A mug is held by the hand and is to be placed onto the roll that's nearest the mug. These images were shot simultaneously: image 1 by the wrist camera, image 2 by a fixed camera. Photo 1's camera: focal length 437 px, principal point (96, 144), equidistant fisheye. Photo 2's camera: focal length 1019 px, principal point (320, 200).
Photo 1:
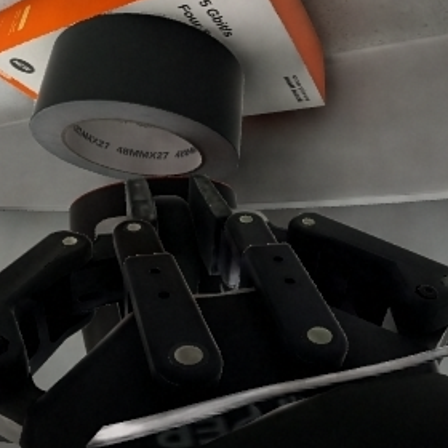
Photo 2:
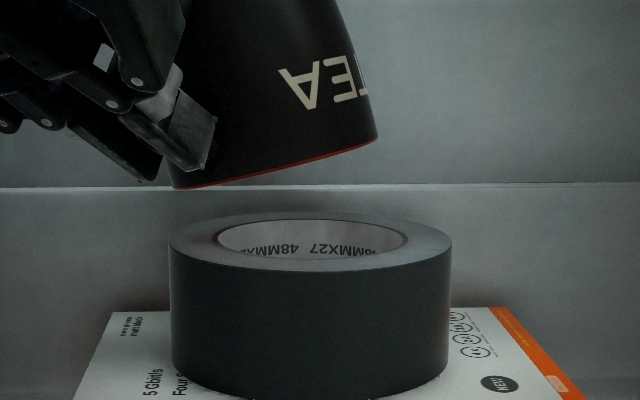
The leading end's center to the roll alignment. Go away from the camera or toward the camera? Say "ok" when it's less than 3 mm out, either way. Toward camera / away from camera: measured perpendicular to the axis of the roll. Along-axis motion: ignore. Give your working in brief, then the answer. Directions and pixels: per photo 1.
Photo 1: leading end at (152, 206), roll at (132, 151)
Photo 2: leading end at (276, 164), roll at (310, 236)
Let g be the gap along the axis, d the offset away from photo 1's camera, and s the offset to the right in photo 1
s ≈ 16.1 mm
In photo 1 it looks 26.5 mm out along the axis: 0.94 g + 0.35 d - 0.01 s = 26.5
In photo 2 it looks -14.2 mm across the axis (right is positive): 0.56 d - 0.83 s = -14.2
Solving: g = 28.9 mm, d = -1.5 mm
Final answer: ok
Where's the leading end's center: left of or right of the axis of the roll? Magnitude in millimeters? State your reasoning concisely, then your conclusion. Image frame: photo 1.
Leading end at (152, 206), roll at (132, 151)
Gap along the axis ≈ 29.1 mm
Pushed straight on, it lands at (161, 155)
Its miss has a component of 29.2 px right
Scale that way ≈ 1.82 px/mm
Offset = 29.2 / 1.82 = 16.0 mm
Final answer: right, 16.0 mm
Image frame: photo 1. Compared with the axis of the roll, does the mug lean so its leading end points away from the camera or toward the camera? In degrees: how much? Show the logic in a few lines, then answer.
If it were straight, the mug would be seen about 76° from end-on
It's seen about 72° from end-on
Its rear end leans 76 - 72 = 4° toward the camera, so its leading end points away from the camera
Final answer: away, 4°
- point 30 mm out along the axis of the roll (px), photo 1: (122, 203)
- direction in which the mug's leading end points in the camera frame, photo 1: [-0.04, -0.90, 0.44]
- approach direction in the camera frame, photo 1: [0.20, -0.91, 0.35]
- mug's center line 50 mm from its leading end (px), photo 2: (246, 46)
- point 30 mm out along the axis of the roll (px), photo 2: (310, 165)
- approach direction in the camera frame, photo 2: [-0.01, 0.98, 0.17]
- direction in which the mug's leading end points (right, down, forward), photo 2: [0.24, 0.97, 0.10]
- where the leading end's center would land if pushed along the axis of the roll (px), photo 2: (276, 233)
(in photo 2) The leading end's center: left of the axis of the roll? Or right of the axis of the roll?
left
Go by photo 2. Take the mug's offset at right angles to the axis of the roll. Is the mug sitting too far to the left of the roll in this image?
Yes
